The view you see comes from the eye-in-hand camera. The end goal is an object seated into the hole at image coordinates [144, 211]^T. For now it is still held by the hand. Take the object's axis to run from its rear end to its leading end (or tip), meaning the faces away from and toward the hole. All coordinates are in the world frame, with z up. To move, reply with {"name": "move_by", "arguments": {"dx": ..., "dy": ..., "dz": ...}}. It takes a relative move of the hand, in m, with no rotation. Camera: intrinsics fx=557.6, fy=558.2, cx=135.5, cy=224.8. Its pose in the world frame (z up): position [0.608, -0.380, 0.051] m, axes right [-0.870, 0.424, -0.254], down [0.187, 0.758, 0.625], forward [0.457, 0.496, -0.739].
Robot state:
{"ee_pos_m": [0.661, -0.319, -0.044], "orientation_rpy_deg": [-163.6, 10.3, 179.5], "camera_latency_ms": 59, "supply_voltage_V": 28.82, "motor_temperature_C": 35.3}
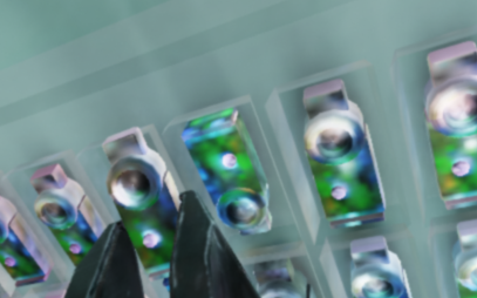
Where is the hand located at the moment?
[0.661, -0.319, -0.044]
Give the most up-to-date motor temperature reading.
35.3 C
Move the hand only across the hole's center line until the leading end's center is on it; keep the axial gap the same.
{"name": "move_by", "arguments": {"dx": 0.008, "dy": 0.009, "dz": 0.000}}
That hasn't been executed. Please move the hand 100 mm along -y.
{"name": "move_by", "arguments": {"dx": 0.000, "dy": -0.100, "dz": 0.000}}
